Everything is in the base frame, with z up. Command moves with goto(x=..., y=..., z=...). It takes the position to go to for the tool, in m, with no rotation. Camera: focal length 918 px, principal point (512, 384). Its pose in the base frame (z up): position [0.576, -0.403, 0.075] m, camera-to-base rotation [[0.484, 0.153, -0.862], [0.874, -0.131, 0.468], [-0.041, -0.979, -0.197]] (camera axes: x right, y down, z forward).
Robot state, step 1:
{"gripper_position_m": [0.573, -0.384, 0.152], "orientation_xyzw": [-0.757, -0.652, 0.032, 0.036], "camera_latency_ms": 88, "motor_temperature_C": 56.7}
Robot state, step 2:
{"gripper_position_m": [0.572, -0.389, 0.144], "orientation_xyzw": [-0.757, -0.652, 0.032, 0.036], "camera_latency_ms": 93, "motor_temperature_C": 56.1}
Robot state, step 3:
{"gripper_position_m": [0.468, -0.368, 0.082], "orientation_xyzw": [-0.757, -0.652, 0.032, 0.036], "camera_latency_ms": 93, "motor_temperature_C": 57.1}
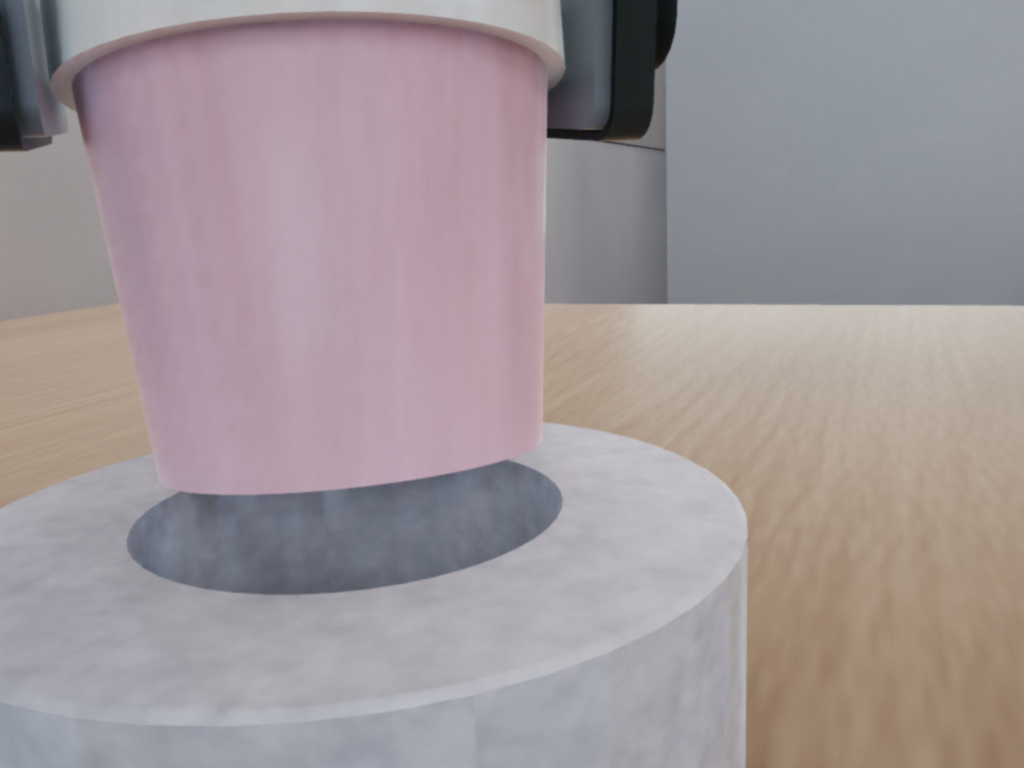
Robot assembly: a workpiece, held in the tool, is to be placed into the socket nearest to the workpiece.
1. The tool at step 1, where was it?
[0.573, -0.384, 0.152]

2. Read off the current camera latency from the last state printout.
93 ms

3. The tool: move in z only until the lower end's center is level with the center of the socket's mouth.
goto(x=0.468, y=-0.368, z=0.076)

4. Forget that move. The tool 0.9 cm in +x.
goto(x=0.477, y=-0.368, z=0.082)
